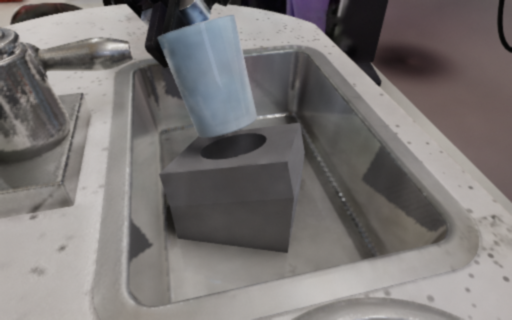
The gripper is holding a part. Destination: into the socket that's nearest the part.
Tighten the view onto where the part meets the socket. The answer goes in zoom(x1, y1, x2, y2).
zoom(100, 0, 320, 220)
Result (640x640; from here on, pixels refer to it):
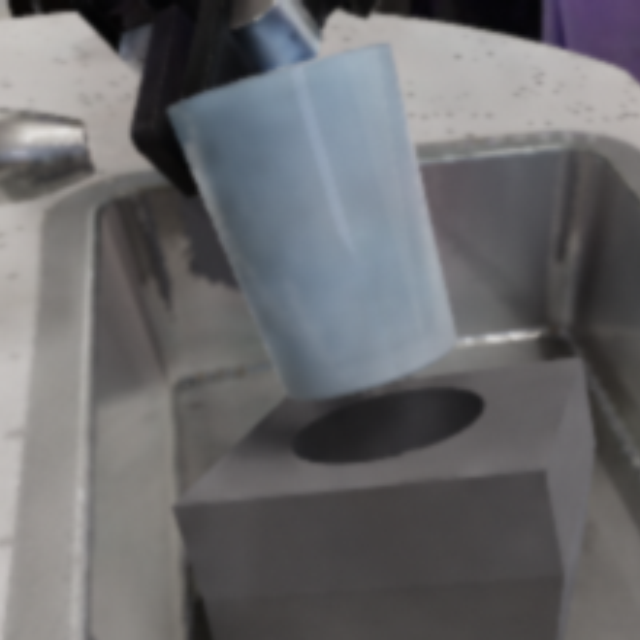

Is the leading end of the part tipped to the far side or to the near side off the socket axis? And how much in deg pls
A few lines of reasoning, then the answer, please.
If it were straight, the part would be seen about 75° from end-on
It's seen about 77° from end-on
Its rear end leans 77 - 75 = 2° to the far side, so its leading end points to the near side
Final answer: near side, 2°

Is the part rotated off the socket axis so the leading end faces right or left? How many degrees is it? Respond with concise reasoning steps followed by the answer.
Leading end at (371, 367)
50 mm back along its center line: (302, 149)
If it were straight, that would be at (317, 145)
The difference has a component of 15.6 px left
At about 4.7 px/mm, that's 15.6 / 4.7 = 3.3 mm
Its rear end leans asin(3.3 / 50) = 4° that way, so its leading end points right
Final answer: right, 4°

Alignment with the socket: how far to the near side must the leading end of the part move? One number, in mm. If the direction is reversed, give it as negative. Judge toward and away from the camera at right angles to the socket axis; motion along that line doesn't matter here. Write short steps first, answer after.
Leading end at (371, 367), socket at (387, 423)
Gap along the axis ≈ 13.9 mm
Pushed straight in, it lands at (385, 423)
Its miss has a component of 0.6 px to the far side
Scale that way ≈ 1.34 px/mm
Offset = 0.6 / 1.34 = 0.4 mm
Final answer: 0.4
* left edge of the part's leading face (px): (284, 394)
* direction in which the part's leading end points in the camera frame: [0.27, 0.90, 0.33]
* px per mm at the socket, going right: 4.3
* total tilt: 5°
